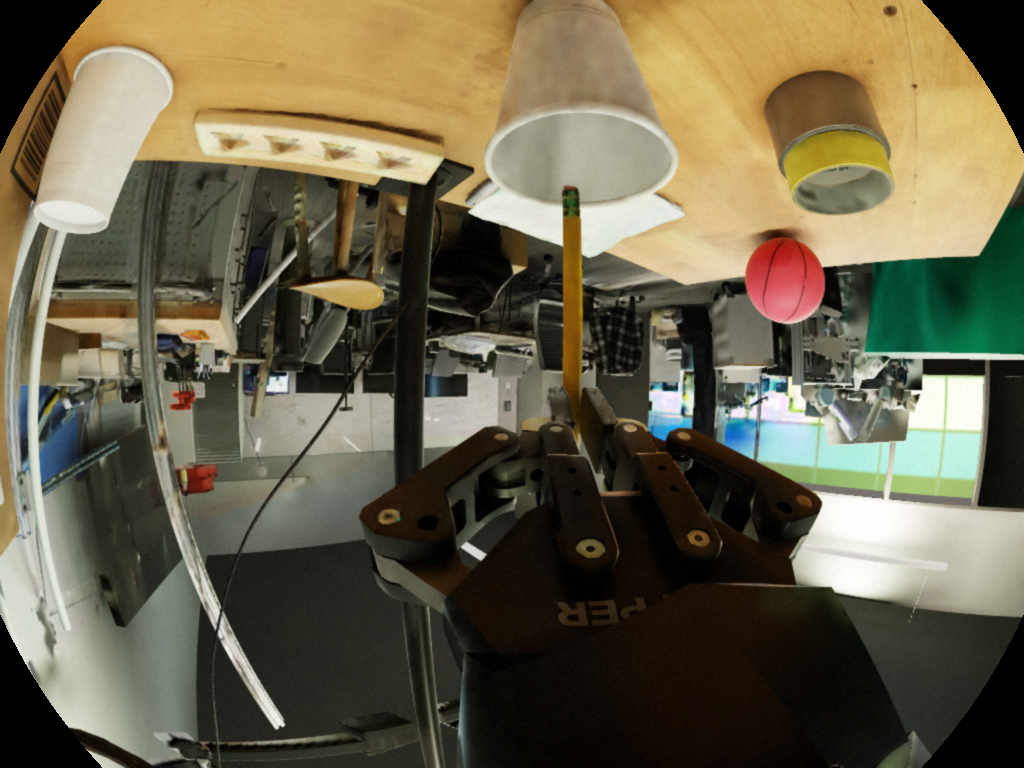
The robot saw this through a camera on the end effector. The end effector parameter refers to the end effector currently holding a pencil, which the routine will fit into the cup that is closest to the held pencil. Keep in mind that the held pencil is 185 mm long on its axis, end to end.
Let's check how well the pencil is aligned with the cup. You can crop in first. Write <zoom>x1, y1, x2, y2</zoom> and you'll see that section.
<zoom>370, 0, 750, 380</zoom>
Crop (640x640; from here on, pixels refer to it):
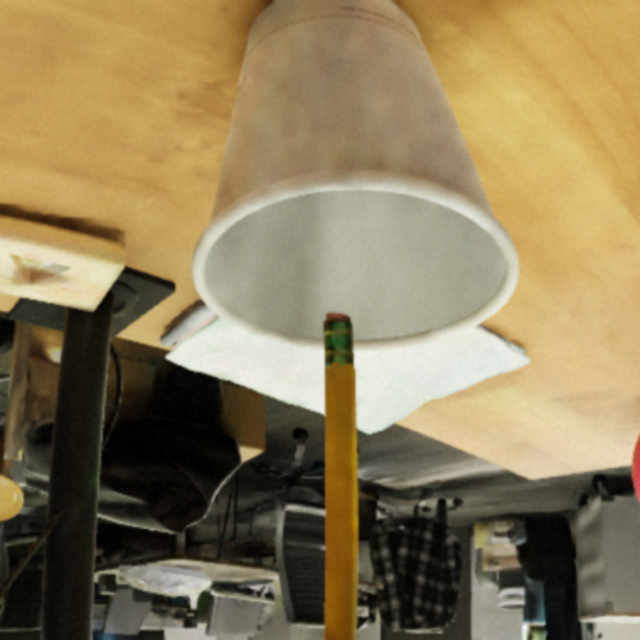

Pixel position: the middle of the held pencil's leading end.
(337, 313)

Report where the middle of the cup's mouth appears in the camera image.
(356, 284)

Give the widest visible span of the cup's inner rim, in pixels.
305 px

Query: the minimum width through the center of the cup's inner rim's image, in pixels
157 px

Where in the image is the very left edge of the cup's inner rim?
(205, 291)

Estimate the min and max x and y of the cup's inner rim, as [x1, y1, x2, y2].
[203, 191, 508, 347]

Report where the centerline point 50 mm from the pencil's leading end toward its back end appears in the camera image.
(340, 471)

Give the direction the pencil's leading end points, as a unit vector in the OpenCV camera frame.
[0.02, -1.00, 0.01]

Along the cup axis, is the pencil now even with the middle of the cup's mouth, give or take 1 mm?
Yes

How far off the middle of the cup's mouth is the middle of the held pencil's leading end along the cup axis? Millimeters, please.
0 mm

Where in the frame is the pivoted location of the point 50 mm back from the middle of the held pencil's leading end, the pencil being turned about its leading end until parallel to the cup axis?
(341, 472)

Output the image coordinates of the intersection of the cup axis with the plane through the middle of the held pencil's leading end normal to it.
(356, 284)

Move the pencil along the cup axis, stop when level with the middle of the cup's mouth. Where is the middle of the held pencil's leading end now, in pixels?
(337, 313)

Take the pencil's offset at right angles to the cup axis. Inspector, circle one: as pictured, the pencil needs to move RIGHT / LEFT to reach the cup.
Right

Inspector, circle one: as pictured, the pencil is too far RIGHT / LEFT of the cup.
Left

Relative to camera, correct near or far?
Near

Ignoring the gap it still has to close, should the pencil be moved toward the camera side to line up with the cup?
Yes

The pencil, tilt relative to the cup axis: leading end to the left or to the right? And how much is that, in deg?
0°

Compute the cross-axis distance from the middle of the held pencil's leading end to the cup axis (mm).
18 mm
